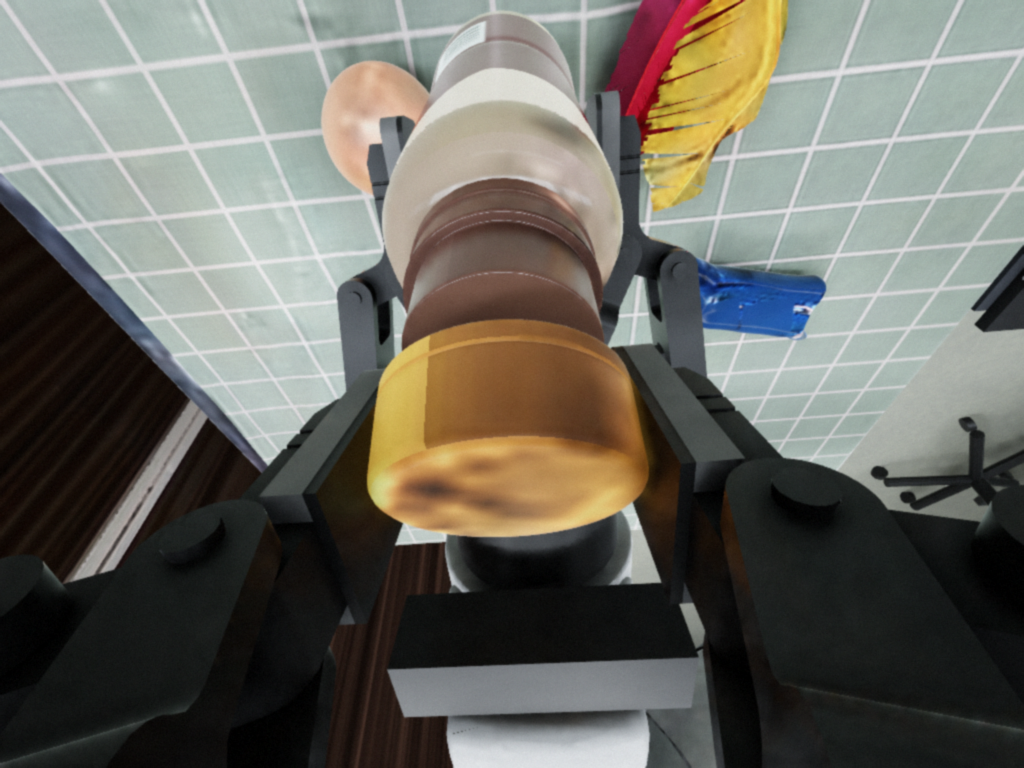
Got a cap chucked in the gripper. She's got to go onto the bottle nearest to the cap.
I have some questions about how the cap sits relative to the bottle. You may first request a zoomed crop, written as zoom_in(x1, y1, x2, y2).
zoom_in(270, 200, 680, 610)
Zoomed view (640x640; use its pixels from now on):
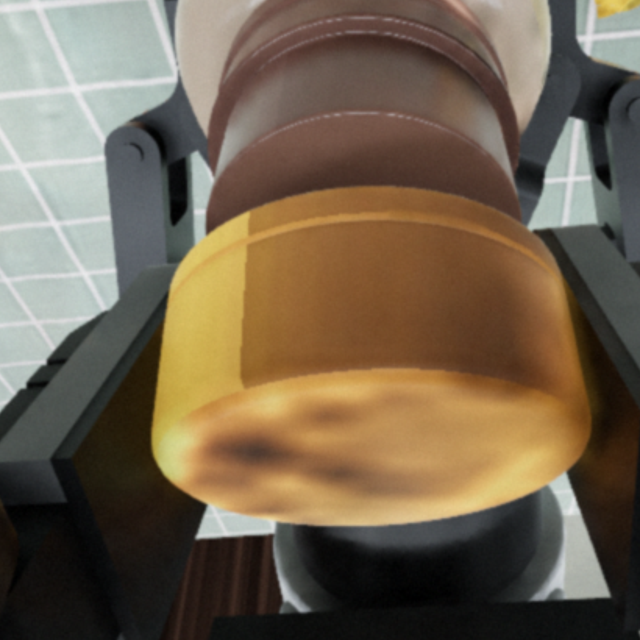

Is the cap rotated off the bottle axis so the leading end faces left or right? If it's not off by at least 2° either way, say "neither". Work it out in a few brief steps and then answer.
Leading end at (367, 316)
10 mm back along its center line: (371, 404)
If it were straight, that would be at (368, 396)
The difference has a component of 2.4 px right
At about 10.57 px/mm, that's 2.4 / 10.57 = 0.2 mm
Its rear end leans asin(0.2 / 10) = 1° that way, so its leading end points left
Answer: neither

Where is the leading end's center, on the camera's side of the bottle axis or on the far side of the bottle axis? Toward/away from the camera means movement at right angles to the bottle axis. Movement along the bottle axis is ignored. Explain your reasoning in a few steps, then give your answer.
Leading end at (367, 316), bottle at (364, 248)
Gap along the axis ≈ 7.8 mm
Pushed straight on, it lands at (366, 263)
Its miss has a component of 14.5 px away from the camera
Scale that way ≈ 6.53 px/mm
Offset = 14.5 / 6.53 = 2.2 mm
Answer: far side

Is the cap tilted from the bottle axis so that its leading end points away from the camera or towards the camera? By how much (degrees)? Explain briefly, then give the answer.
If it were straight, the cap would be seen about 49° from end-on
It's seen about 58° from end-on
Its rear end leans 58 - 49 = 9° away from the camera, so its leading end points towards the camera
Answer: 9° towards
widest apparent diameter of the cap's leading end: 392 px
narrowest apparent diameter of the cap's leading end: 214 px
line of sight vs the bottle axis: 43°
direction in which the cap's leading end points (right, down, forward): [-0.05, -0.82, 0.56]
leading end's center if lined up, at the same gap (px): (364, 301)
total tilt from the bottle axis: 9°
